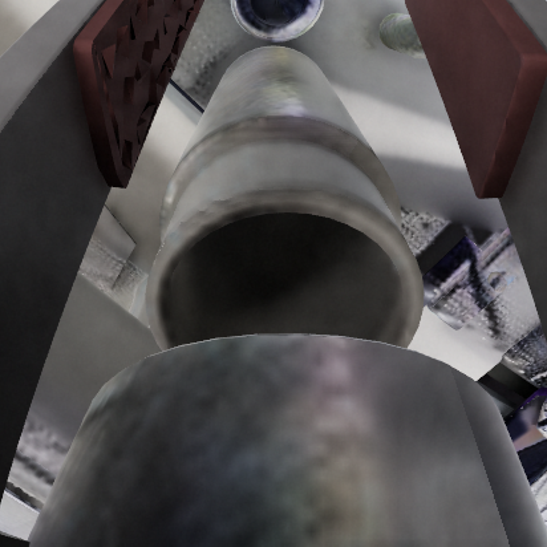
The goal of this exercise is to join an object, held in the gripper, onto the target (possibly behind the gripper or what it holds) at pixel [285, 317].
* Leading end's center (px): (294, 472)
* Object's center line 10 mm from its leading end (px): (292, 524)
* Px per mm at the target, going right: 5.3
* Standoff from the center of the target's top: 30.0 mm
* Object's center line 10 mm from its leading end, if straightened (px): (297, 523)
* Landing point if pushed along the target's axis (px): (286, 354)
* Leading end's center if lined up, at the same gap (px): (294, 435)

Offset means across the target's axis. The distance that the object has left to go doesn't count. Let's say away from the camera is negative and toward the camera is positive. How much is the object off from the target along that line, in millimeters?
-10.0 mm

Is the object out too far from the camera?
Yes

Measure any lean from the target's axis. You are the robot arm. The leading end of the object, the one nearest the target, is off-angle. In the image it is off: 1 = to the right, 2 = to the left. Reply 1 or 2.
1

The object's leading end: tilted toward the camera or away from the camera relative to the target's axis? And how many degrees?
Toward, 2 degrees

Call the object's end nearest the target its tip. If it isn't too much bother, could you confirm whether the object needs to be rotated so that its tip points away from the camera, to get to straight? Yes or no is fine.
Yes
